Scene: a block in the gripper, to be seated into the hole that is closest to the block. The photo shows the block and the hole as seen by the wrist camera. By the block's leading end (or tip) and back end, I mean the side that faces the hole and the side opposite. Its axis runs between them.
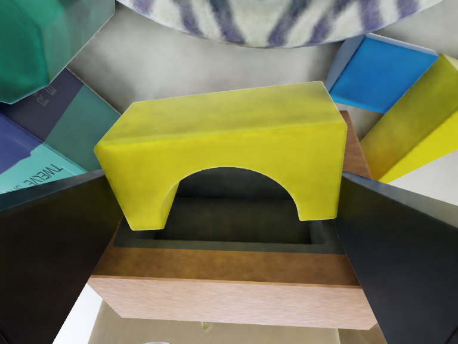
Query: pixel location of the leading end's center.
(232, 194)
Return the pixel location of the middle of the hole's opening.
(230, 202)
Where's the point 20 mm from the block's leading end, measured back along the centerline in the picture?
(223, 142)
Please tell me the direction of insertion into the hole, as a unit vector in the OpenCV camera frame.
[0.03, 0.67, 0.74]
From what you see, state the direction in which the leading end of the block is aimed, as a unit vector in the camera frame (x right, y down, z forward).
[0.13, 0.80, 0.58]
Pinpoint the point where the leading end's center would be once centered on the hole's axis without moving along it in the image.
(230, 188)
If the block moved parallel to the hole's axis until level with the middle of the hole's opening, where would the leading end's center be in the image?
(233, 208)
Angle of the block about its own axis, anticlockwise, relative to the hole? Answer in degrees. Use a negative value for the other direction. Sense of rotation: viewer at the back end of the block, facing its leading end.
1
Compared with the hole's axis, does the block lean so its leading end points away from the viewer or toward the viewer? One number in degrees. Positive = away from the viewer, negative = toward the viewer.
-12
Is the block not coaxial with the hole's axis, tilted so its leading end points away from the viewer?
no
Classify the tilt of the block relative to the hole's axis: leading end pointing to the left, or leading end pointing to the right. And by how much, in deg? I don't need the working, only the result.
5 deg right
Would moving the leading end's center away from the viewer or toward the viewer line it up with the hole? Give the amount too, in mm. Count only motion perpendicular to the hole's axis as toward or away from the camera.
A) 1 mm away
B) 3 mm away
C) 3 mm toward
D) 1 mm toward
B
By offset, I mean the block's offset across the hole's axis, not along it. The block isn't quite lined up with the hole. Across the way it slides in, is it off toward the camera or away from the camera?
toward
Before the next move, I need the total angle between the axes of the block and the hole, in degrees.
13
